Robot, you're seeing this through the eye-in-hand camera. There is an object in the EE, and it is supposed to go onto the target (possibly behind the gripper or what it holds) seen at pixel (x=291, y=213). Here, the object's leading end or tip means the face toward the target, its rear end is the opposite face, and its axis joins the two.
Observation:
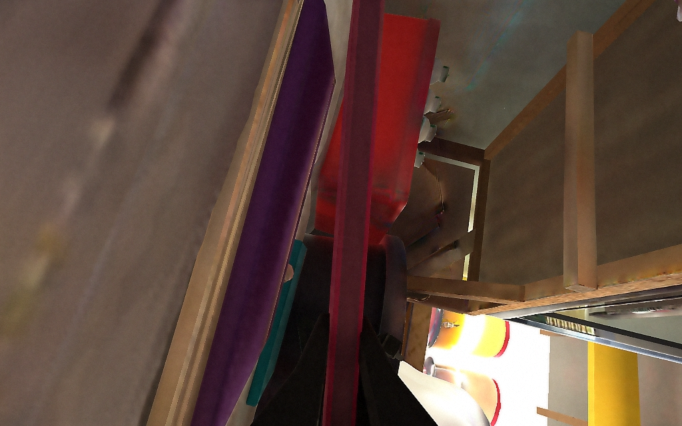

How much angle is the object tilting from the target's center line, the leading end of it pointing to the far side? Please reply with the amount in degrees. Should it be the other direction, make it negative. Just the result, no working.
-1
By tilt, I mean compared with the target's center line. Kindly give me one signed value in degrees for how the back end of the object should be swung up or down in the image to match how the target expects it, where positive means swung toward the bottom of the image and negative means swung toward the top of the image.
+10°
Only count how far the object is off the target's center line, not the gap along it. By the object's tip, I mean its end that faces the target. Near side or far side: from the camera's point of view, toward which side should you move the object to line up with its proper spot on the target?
Far side
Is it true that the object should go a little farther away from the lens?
Yes
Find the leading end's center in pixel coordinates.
[336, 224]
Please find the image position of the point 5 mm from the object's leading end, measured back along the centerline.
[345, 225]
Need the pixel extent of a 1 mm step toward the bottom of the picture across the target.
1.7
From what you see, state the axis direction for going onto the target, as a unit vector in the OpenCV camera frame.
[-0.97, -0.25, -0.01]
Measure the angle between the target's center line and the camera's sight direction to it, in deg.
83°
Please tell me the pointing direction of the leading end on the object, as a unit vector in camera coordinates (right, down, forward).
[-1.00, -0.07, -0.02]
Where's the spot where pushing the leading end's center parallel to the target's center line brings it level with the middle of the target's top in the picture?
[283, 211]
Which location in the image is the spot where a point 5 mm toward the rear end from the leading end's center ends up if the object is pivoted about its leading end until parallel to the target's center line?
[345, 227]
